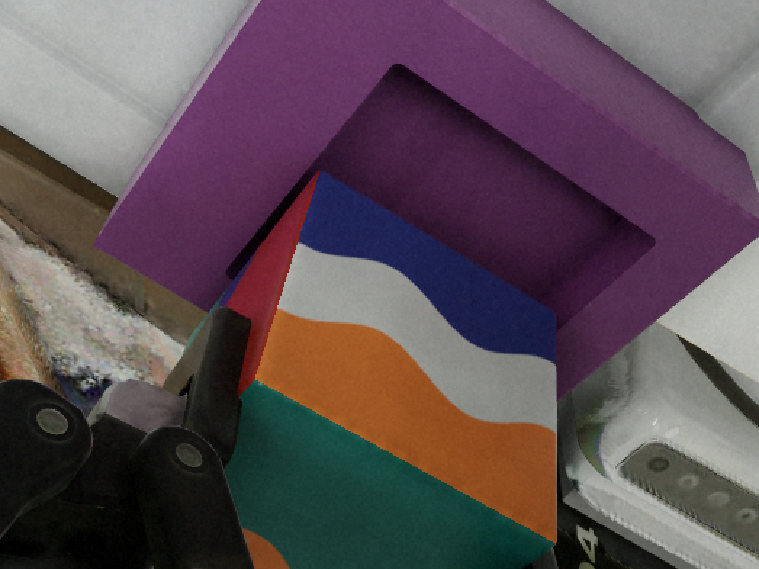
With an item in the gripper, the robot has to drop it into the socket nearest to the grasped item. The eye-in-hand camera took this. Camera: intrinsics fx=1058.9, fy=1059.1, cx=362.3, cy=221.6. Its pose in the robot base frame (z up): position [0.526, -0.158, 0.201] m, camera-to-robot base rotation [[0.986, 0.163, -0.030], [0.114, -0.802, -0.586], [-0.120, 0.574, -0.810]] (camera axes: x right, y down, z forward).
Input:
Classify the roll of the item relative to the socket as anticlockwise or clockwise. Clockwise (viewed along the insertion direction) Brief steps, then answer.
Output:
Across its leading end, its midline runs from (249, 257) to (475, 387)
Matched to the socket, that would run from (251, 254) to (472, 389)
So it's rolled about 2° anticlockwise
=> anticlockwise
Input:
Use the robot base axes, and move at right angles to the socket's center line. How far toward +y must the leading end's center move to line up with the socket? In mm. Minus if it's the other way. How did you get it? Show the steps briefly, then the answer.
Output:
Move to the right ≈ 11.5 mm, along [1.00, 0.02, 0.00]
Move further from the camera ≈ -18.3 mm, along [0.02, -1.00, 0.00]
y: 11.5 × 0.02 + -18.3 × -1.0 = 18.5 mm
=> 18.5
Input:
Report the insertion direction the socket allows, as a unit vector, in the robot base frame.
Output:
[0.00, 0.00, -1.00]
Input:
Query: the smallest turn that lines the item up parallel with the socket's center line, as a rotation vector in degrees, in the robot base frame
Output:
[-1, 1, 0]
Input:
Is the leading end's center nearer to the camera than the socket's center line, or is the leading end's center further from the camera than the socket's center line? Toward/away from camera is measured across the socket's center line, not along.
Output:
further
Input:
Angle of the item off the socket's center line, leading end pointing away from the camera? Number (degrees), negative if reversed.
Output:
-1
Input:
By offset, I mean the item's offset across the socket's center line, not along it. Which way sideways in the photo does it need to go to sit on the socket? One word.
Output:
right
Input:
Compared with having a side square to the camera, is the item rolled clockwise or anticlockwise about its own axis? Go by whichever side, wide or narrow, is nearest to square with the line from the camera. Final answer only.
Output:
clockwise
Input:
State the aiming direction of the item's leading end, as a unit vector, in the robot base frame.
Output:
[0.02, 0.02, -1.00]
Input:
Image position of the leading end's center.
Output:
(365, 324)
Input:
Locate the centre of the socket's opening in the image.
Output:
(432, 258)
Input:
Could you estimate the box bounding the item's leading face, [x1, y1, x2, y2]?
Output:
[187, 164, 559, 454]
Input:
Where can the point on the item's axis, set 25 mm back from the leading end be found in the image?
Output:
(347, 411)
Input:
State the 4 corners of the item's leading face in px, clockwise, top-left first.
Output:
(320, 164), (559, 310), (402, 454), (187, 336)
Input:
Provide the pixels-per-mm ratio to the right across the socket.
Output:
5.0
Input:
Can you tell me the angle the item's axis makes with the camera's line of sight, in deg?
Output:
43
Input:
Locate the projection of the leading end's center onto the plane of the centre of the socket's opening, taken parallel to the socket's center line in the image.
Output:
(366, 318)
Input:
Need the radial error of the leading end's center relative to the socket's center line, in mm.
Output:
21.6
